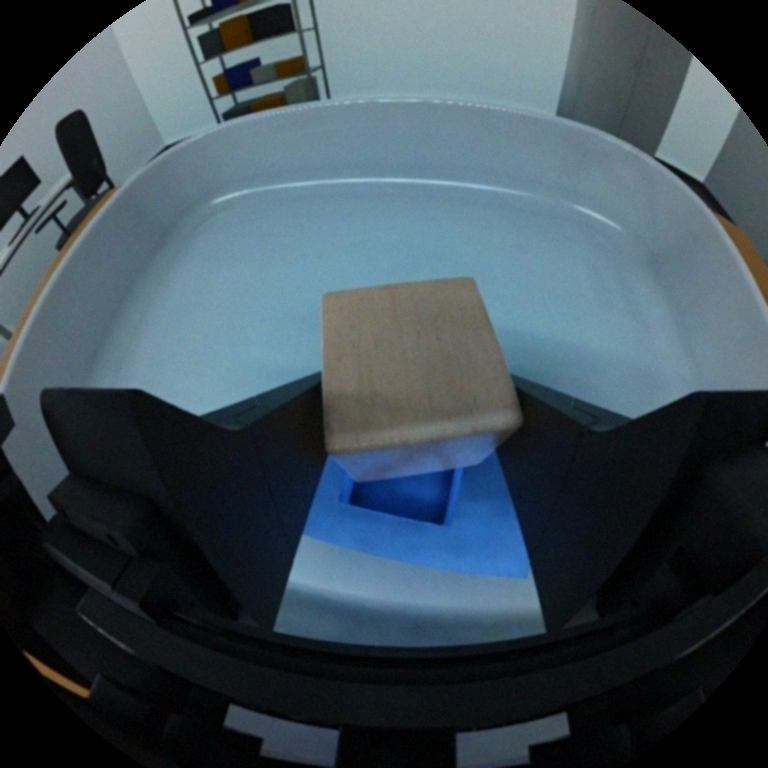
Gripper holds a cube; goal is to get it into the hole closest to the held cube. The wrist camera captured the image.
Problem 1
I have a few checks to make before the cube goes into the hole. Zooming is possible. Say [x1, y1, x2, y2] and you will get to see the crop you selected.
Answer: [240, 280, 580, 620]
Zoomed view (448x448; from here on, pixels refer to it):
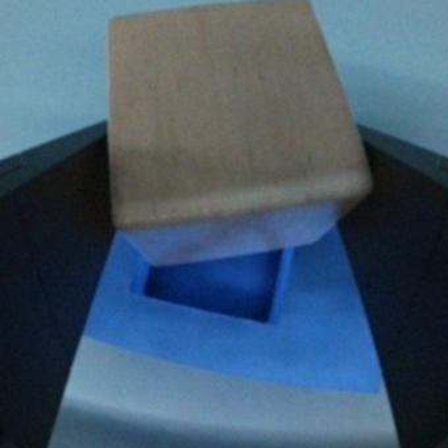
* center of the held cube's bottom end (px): (222, 176)
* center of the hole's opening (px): (219, 237)
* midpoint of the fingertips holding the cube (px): (219, 139)
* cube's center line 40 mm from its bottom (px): (227, 103)
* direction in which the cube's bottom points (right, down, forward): [0.05, 0.44, 0.90]
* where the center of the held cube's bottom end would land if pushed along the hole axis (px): (222, 199)
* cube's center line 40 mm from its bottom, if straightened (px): (224, 112)

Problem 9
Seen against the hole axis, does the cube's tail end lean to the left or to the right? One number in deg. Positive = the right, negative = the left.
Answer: 1

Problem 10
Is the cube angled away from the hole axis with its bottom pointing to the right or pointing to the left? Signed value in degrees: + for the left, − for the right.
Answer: 1

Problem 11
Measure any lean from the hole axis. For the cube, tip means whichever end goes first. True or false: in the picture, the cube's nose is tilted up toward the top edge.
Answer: False

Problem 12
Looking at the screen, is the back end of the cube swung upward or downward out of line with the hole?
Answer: upward

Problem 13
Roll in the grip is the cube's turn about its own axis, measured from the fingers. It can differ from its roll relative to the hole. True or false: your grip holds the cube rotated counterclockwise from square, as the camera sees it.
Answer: True

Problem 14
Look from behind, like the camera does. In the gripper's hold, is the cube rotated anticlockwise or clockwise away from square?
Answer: It's rotated anticlockwise by 9 degrees.

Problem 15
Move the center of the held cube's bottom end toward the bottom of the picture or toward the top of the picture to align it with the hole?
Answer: down

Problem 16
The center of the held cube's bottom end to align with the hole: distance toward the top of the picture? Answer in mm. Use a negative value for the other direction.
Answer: -13.3

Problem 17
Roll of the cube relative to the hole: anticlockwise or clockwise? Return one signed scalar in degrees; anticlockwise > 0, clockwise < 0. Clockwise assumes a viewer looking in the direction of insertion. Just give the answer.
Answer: 21
